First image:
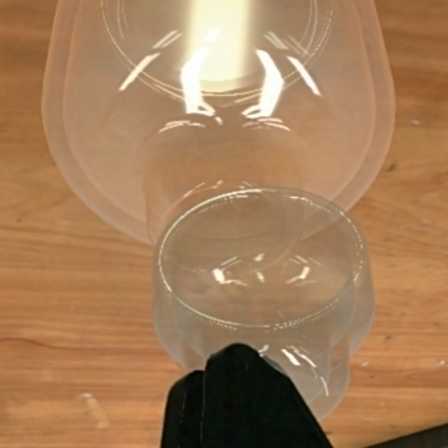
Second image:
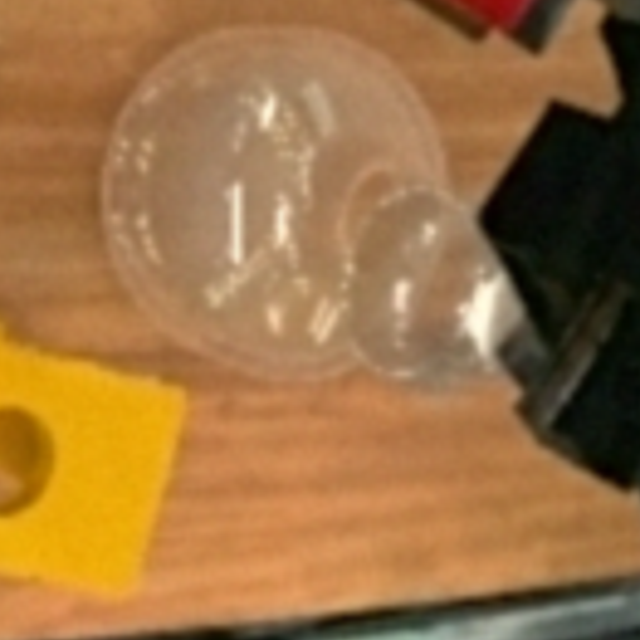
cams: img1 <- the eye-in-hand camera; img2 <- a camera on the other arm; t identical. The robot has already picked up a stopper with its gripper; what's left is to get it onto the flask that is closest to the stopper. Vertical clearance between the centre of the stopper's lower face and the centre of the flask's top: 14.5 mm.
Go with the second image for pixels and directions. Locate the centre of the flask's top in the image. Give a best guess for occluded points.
[390, 225]
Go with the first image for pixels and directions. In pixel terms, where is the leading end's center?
[261, 262]
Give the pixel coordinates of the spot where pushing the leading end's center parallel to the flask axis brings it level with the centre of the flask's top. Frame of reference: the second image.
[369, 270]
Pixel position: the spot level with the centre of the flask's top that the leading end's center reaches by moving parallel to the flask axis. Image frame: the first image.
[257, 203]
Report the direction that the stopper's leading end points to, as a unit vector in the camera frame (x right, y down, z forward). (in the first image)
[-0.09, -0.75, 0.66]
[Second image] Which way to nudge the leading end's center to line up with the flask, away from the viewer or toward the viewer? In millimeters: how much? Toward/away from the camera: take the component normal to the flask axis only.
3 mm away
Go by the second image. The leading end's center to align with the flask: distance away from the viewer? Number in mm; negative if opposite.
3
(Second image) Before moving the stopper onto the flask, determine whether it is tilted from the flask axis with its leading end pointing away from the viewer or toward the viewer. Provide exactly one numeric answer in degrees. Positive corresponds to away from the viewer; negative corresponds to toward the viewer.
-1.2
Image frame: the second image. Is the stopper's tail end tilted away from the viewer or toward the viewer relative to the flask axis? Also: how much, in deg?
1.2° away
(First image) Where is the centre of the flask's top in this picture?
[226, 233]
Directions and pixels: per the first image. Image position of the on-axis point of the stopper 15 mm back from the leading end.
[265, 327]
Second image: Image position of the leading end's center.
[411, 282]
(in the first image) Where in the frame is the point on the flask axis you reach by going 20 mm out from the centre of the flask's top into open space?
[229, 315]
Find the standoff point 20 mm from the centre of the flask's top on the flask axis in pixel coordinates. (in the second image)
[450, 238]
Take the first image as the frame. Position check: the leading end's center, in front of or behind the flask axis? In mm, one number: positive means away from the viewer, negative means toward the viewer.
-8
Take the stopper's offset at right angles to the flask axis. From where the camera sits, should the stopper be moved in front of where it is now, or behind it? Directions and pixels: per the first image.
behind
